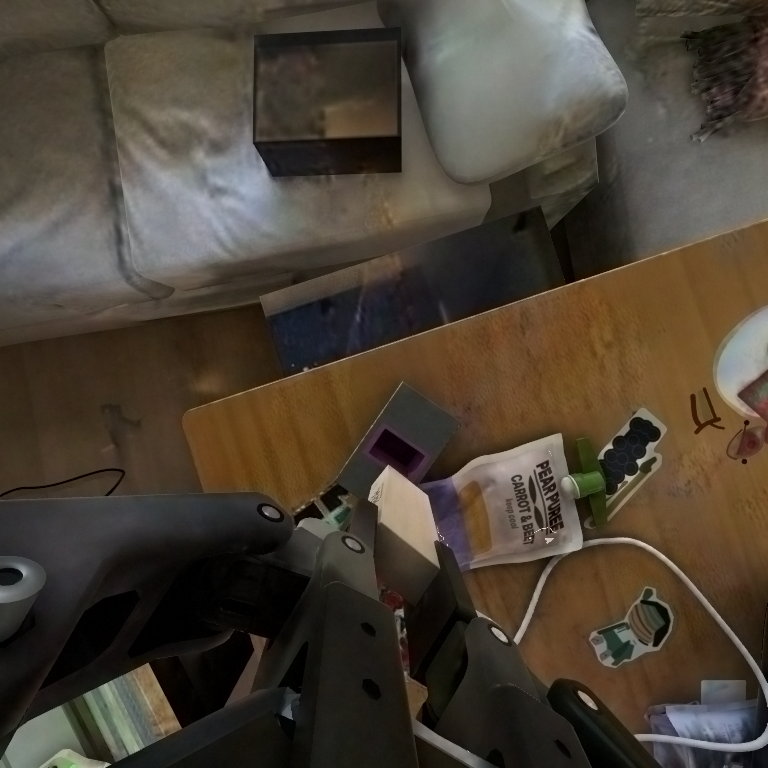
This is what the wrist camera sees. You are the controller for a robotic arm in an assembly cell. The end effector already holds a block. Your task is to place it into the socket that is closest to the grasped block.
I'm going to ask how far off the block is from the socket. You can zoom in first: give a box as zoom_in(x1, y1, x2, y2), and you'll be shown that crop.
zoom_in(250, 400, 470, 620)
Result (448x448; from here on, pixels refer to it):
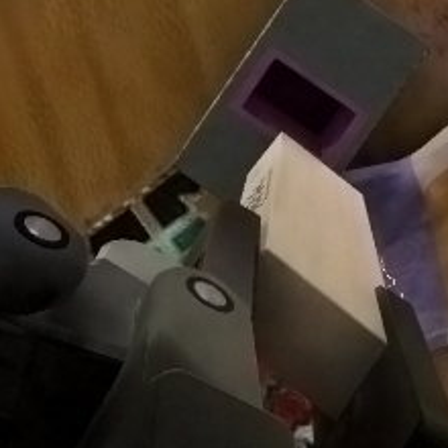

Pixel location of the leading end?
(305, 184)

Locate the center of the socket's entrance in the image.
(298, 110)

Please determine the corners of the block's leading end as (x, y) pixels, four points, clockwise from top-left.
(282, 130), (363, 195), (328, 239), (247, 174)

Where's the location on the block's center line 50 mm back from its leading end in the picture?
(305, 268)

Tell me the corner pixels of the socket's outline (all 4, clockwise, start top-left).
(275, 57), (357, 113), (322, 164), (240, 107)

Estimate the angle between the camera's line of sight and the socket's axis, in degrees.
11°

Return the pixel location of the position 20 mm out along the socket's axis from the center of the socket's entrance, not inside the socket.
(298, 124)

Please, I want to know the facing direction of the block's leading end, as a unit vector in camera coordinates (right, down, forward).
[0.04, -0.01, 1.00]

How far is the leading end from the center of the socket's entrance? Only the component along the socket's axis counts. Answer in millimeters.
Hard to tell from nearly end-on: about 33 to 56 mm. A look from the side would help.

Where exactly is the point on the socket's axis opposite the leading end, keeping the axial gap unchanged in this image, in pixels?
(298, 142)

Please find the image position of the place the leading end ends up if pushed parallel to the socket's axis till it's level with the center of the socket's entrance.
(303, 145)

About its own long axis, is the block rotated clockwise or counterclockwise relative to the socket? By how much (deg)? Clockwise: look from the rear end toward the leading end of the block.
clockwise, 4°

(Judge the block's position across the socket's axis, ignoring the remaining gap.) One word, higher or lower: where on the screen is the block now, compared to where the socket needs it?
lower

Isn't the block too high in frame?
No

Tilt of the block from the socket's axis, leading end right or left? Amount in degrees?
right, 1°

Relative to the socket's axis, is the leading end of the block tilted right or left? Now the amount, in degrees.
right, 1°

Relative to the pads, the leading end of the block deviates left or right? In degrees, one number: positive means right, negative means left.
+2

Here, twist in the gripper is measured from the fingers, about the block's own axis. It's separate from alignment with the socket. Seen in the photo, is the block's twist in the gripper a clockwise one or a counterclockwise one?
It's a clockwise twist.

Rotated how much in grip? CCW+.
-7°

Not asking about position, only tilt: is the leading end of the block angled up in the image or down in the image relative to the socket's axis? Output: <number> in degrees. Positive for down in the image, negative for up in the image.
0
